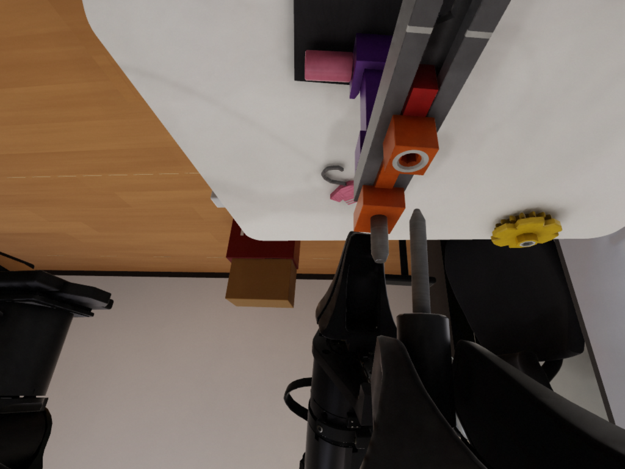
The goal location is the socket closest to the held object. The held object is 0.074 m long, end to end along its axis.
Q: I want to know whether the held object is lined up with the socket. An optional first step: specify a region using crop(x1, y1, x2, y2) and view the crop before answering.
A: crop(290, 140, 470, 320)
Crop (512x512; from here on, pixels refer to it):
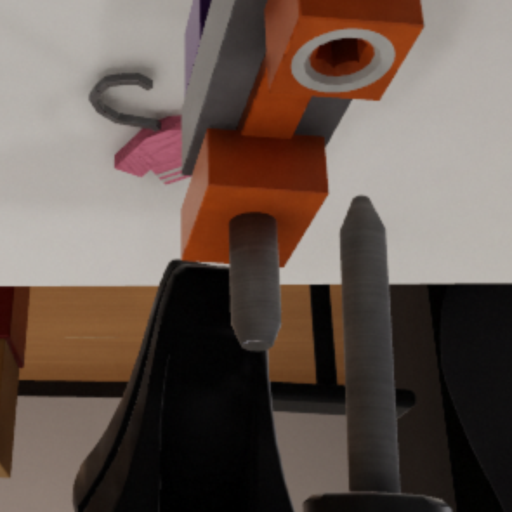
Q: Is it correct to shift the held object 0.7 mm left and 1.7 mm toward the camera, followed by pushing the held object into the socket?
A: Not yet. That move goes the wrong way. Swing the held object's rear end 3 degrees right and 7 degrees toward the camera, pivoting on its leading end. Move the held object 0.7 mm left and 1.7 mm away from the camera. Then push it straight in.
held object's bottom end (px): (360, 197)
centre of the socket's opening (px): (342, 62)
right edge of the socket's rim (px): (377, 56)
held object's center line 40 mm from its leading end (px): (374, 497)
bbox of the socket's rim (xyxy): [307, 40, 377, 82]
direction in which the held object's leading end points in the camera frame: [0.06, -0.95, 0.31]
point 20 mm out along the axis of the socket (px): (353, 175)
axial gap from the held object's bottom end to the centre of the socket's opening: 24.6 mm
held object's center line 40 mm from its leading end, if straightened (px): (390, 491)
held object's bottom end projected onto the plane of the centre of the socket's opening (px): (346, 54)
